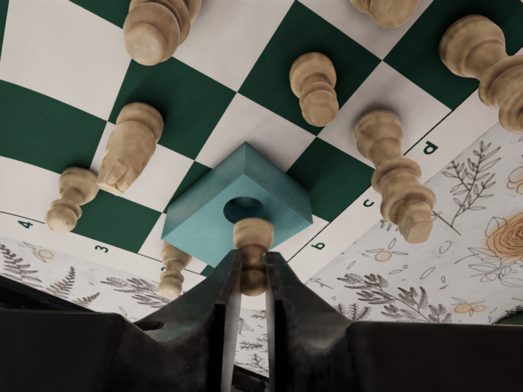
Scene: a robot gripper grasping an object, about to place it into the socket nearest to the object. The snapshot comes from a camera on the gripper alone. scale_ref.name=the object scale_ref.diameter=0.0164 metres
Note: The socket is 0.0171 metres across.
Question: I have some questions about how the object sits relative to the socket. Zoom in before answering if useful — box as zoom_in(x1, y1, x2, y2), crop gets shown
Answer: zoom_in(170, 170, 320, 320)
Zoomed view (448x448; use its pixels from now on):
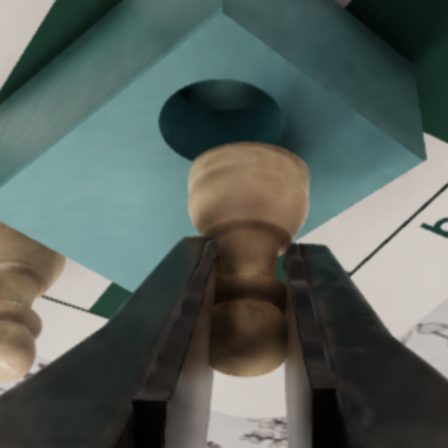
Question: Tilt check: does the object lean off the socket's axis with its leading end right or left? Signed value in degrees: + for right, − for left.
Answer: 1
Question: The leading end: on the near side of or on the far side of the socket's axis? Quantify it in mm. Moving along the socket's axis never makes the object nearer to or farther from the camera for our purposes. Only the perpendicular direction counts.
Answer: Far side, 4.1 mm
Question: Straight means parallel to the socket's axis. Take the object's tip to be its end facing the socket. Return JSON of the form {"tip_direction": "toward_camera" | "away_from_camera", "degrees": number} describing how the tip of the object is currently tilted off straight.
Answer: {"tip_direction": "toward_camera", "degrees": 10}
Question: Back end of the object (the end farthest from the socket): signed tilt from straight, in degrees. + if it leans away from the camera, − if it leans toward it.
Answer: 10°
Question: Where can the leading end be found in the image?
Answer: [249, 173]
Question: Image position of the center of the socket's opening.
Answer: [221, 124]
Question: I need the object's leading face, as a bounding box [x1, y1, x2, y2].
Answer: [188, 140, 309, 204]
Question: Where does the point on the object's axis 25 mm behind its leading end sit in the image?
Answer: [244, 347]
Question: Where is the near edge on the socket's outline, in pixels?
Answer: [221, 78]
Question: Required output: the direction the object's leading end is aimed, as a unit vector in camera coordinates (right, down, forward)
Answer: [0.01, -0.80, 0.60]
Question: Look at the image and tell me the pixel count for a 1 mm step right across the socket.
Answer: 7.3
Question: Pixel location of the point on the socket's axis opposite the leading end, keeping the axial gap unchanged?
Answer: [220, 152]
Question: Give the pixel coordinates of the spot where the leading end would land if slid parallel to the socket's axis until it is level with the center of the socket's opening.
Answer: [249, 145]
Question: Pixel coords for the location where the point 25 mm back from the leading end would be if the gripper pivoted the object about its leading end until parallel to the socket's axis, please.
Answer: [248, 330]
